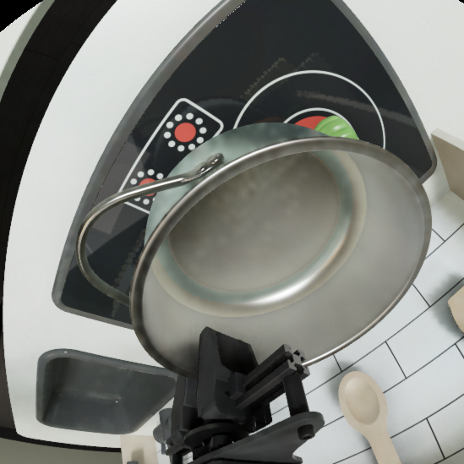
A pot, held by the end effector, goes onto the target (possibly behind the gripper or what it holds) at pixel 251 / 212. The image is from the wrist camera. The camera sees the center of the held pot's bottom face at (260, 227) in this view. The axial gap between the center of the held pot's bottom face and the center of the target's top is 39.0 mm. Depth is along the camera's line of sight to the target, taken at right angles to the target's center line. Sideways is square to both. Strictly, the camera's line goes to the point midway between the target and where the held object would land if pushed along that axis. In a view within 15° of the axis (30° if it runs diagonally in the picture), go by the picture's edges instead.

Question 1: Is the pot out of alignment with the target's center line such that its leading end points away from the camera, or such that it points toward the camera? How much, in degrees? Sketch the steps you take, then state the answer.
If it were straight, the pot would be seen about 36° from end-on
It's seen about 38° from end-on
Its rear end leans 38 - 36 = 2° away from the camera, so its leading end points toward the camera
=> toward, 2 degrees

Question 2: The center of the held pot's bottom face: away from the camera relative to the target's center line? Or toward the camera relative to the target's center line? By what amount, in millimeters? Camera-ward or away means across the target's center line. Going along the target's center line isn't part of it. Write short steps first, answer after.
Leading end at (260, 227), target at (251, 212)
Gap along the axis ≈ 39.0 mm
Pushed straight on, it lands at (241, 195)
Its miss has a component of 18.9 px toward the camera
Scale that way ≈ 1.35 px/mm
Offset = 18.9 / 1.35 = 14.0 mm
=> toward, 14.0 mm

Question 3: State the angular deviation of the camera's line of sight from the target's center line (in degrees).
32 degrees

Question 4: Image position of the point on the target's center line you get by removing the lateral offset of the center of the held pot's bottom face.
(270, 246)
